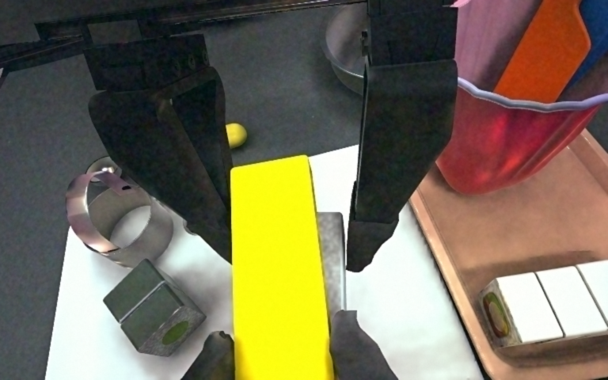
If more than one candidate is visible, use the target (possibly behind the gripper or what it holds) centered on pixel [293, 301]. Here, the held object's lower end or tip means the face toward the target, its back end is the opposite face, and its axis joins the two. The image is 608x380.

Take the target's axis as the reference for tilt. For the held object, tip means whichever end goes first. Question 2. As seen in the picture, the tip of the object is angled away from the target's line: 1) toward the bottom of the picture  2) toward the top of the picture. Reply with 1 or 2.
2
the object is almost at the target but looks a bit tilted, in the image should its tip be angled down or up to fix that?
its tip should be angled down.
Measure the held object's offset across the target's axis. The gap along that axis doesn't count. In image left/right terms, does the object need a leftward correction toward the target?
Yes
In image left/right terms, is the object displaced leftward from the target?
No
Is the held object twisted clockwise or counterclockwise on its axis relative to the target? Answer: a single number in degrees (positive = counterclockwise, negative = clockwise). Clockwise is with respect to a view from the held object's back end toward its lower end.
9
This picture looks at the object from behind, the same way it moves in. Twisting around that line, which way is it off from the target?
Counterclockwise.
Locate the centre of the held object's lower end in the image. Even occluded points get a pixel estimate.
(284, 286)
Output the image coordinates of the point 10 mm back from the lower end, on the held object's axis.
(277, 280)
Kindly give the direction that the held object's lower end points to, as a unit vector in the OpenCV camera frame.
[0.14, 0.41, 0.90]
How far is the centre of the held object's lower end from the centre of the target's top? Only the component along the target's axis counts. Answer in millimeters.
20.8 mm
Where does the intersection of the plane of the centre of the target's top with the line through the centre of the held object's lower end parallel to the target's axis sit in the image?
(295, 302)
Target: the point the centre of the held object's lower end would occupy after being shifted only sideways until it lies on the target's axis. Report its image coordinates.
(281, 286)
